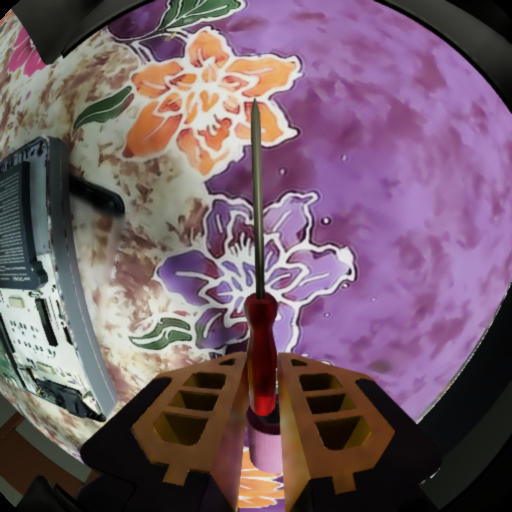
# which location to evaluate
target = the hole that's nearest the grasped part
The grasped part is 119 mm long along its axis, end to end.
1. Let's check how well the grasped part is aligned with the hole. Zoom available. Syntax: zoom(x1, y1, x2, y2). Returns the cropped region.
zoom(200, 320, 340, 460)
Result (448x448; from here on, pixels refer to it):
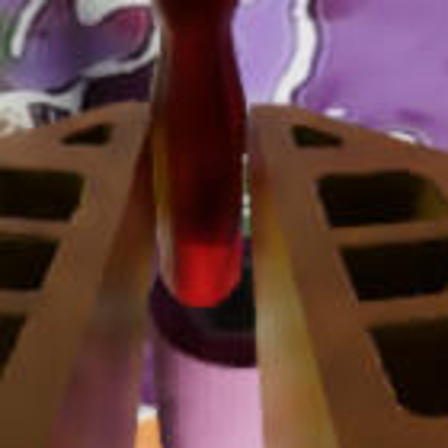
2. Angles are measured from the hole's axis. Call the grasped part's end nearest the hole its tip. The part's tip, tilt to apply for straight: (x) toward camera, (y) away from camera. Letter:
x
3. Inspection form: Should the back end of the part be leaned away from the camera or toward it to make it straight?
The back end should be leaned 5° away from the camera.
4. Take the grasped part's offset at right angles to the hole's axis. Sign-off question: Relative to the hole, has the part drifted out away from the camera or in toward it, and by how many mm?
In toward the camera, 3.5 mm
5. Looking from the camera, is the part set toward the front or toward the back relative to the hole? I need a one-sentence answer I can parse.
It is set toward the front.
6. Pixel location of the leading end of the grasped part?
[201, 288]
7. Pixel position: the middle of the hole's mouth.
[243, 297]
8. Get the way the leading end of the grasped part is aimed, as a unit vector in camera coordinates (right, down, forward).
[0.03, 0.96, 0.28]
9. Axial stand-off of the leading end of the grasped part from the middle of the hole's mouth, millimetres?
6.1 mm
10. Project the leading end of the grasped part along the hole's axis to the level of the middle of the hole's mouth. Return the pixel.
[201, 314]
